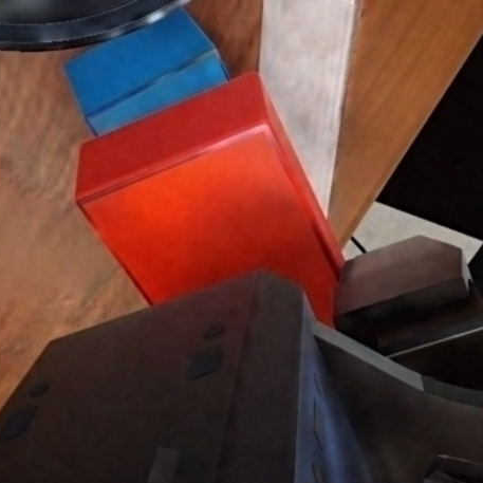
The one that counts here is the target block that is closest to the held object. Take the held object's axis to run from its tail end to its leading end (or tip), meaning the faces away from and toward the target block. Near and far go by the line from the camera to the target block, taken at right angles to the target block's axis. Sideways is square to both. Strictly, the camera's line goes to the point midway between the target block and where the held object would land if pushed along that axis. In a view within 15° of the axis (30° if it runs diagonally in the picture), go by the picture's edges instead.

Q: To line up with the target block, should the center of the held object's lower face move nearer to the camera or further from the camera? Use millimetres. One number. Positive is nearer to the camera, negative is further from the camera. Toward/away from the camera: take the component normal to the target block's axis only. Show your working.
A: Leading end at (276, 300), target block at (209, 194)
Gap along the axis ≈ 38.3 mm
Pushed straight on, it lands at (212, 191)
Its miss has a component of 1.2 px nearer to the camera
Scale that way ≈ 3.81 px/mm
Offset = 1.2 / 3.81 = 0.3 mm
Answer: -0.3

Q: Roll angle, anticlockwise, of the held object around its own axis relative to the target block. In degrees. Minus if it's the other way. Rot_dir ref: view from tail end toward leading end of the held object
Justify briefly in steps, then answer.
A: Across its leading end, its midline runs from (203, 327) to (351, 272)
Matched to the target block, that would run from (202, 325) to (352, 273)
So it's rolled about 2° anticlockwise
Answer: 2

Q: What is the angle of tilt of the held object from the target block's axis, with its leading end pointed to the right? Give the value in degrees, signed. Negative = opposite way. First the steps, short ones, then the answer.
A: Leading end at (276, 300)
10 mm back along its center line: (284, 341)
If it were straight, that would be at (297, 336)
The difference has a component of 14.7 px to the left
At about 5.97 px/mm, that's 14.7 / 5.97 = 2.5 mm
Its tail end leans asin(2.5 / 10) = 14° that way, so its leading end points to the right
Answer: 14
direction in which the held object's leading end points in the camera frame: [-0.12, -0.63, 0.77]
